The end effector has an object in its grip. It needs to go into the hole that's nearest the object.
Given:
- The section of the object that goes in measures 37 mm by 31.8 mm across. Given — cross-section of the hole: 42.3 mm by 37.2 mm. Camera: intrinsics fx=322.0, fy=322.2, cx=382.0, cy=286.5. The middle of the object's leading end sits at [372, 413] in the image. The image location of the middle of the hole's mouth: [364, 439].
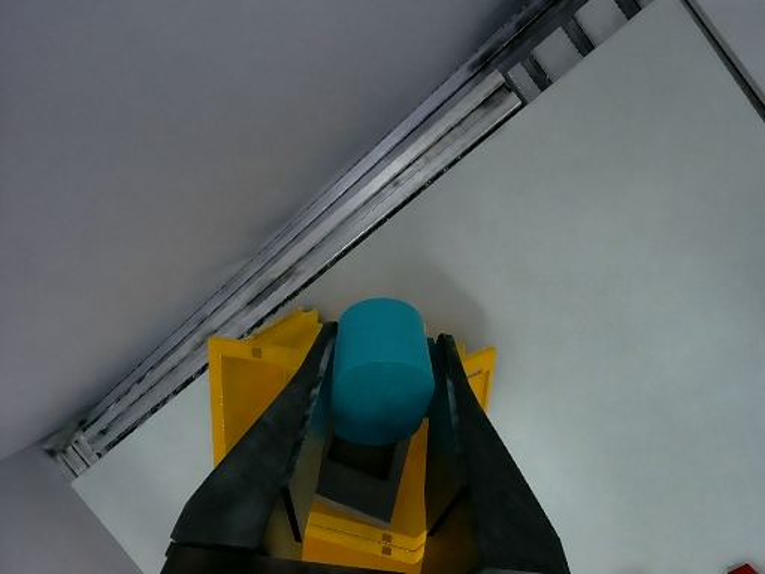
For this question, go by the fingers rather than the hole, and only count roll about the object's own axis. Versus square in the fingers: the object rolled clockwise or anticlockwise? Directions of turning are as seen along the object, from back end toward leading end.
Anticlockwise
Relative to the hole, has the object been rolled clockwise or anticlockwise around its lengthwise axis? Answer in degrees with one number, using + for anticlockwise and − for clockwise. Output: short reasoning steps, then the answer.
Across its leading end, its midline runs from [357, 412] to [387, 413]
Matched to the hole, that would run from [358, 408] to [386, 418]
So it's rolled about 19° anticlockwise
Answer: 19
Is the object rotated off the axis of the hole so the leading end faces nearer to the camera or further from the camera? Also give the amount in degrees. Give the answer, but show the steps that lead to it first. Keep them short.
Leading end at [372, 413]
50 mm back along its center line: [383, 349]
If it were straight, that would be at [380, 357]
The difference has a component of 8.2 px further from the camera
At about 2.13 px/mm, that's 8.2 / 2.13 = 3.8 mm
Its back end leans asin(3.8 / 50) = 4° that way, so its leading end points nearer to the camera
Answer: Nearer, 4°
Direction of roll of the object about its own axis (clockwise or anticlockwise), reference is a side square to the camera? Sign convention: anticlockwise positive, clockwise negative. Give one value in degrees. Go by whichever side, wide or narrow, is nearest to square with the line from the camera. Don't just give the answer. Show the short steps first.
Across its leading end, its midline runs from [357, 412] to [387, 413]
Square to the camera, that would run from [357, 410] to [387, 415]
So it's rolled about 10° anticlockwise
Answer: 10
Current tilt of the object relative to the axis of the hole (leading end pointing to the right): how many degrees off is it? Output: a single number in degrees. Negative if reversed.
-1
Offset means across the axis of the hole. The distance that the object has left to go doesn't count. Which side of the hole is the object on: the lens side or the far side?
the lens side
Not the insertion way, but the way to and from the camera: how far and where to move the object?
10.3 mm farther from the camera
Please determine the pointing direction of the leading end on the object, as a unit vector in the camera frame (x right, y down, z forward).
[-0.10, 0.76, 0.64]
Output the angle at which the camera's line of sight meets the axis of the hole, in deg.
20°
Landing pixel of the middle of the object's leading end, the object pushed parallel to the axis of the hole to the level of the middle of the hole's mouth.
[366, 456]
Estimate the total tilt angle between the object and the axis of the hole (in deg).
4°
